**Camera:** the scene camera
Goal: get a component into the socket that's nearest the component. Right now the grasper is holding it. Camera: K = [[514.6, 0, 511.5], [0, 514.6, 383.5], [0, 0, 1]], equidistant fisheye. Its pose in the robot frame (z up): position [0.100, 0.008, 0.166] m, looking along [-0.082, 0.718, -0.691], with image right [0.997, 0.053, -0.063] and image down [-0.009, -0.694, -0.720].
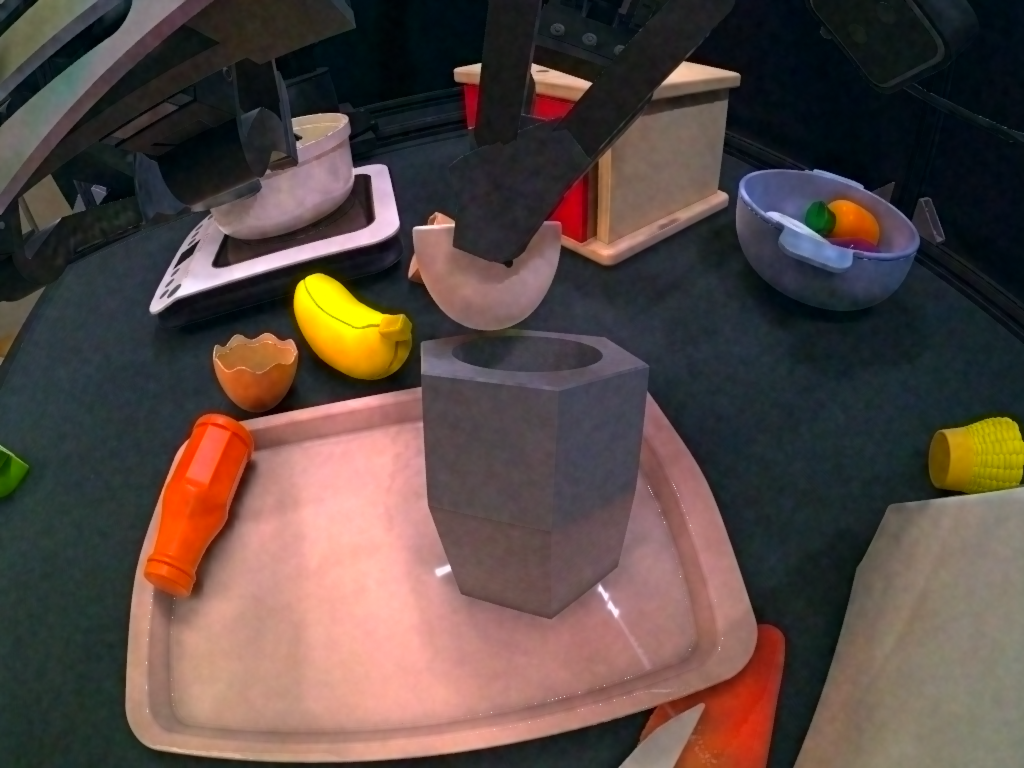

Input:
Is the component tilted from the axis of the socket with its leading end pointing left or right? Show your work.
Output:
Leading end at (490, 328)
10 mm back along its center line: (489, 292)
If it were straight, that would be at (490, 292)
The difference has a component of 1.5 px left
At about 3.69 px/mm, that's 1.5 / 3.69 = 0.4 mm
Its back end leans asin(0.4 / 10) = 2° that way, so its leading end points right
Answer: right
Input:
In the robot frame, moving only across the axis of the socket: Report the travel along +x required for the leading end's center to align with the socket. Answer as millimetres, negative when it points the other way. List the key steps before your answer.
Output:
Move right ≈ 9.9 mm, along [1.00, 0.05, -0.08]
Move to the far side ≈ -8.4 mm, along [-0.08, 0.89, -0.45]
x: 9.9 × 1.0 + -8.4 × -0.08 = 10.6 mm
Answer: 10.6
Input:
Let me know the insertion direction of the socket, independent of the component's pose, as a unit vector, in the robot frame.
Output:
[-0.05, -0.45, -0.89]
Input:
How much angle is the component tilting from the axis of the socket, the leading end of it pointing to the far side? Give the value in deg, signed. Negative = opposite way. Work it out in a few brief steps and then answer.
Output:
If it were straight, the component would be seen about 79° from end-on
It's seen about 77° from end-on
Its back end leans 79 - 77 = 2° to the near side, so its leading end points to the far side
Answer: 2
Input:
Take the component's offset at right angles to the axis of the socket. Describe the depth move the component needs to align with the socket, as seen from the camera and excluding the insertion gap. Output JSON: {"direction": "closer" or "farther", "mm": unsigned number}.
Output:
{"direction": "closer", "mm": 8.4}
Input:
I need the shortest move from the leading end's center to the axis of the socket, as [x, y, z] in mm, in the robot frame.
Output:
[10.5, -7.0, 3.0]
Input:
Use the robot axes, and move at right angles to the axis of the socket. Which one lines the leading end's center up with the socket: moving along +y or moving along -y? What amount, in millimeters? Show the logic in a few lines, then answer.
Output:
Move right ≈ 9.9 mm, along [1.00, 0.05, -0.08]
Move to the far side ≈ -8.4 mm, along [-0.08, 0.89, -0.45]
y: 9.9 × 0.05 + -8.4 × 0.89 = -7.0 mm
Answer: 7.0 mm -y
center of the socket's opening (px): (527, 351)
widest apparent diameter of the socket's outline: 151 px
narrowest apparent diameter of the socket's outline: 36 px
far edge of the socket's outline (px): (525, 335)
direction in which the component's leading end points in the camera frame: [0.03, 0.95, 0.32]
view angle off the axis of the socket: 76°
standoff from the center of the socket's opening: 4.3 mm
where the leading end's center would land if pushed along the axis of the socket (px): (490, 343)
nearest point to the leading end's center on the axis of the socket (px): (527, 335)
